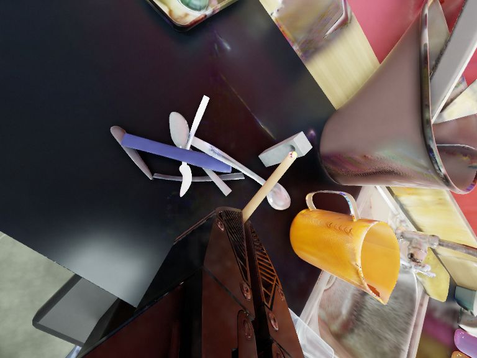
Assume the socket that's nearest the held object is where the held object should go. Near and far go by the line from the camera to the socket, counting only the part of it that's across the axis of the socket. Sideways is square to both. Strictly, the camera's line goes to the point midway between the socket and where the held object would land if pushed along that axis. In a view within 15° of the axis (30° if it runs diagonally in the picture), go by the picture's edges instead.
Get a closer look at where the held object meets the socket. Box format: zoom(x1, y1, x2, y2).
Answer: zoom(250, 100, 350, 200)
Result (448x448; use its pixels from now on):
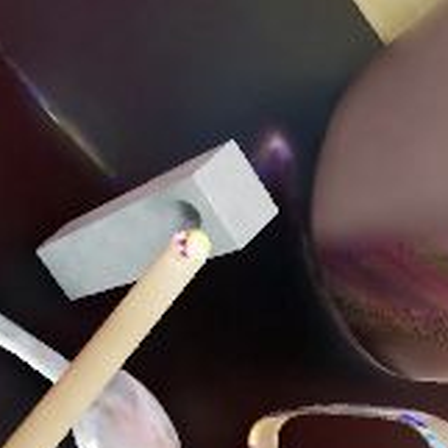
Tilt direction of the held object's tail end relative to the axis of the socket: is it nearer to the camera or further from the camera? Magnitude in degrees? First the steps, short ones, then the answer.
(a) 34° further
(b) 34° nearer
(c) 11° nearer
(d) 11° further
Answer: Leading end at (197, 238)
50 mm back along its center line: (100, 360)
If it were straight, that would be at (68, 362)
The difference has a component of 20.3 px nearer to the camera
At about 2.16 px/mm, that's 20.3 / 2.16 = 9.4 mm
Its tail end leans asin(9.4 / 50) = 11° that way, so its leading end points further from the camera
=> c
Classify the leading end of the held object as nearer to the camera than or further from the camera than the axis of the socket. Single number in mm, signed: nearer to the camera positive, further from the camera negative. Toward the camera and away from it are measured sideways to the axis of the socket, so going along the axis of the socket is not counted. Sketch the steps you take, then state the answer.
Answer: Leading end at (197, 238), socket at (183, 217)
Gap along the axis ≈ 3.7 mm
Pushed straight in, it lands at (206, 230)
Its miss has a component of 6.7 px nearer to the camera
Scale that way ≈ 2.82 px/mm
Offset = 6.7 / 2.82 = 2.4 mm
=> +2.4
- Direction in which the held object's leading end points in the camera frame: [0.61, -0.60, 0.51]
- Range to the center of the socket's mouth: 18.4 cm
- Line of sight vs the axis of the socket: 48°
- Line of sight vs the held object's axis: 38°
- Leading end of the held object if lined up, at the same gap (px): (174, 225)
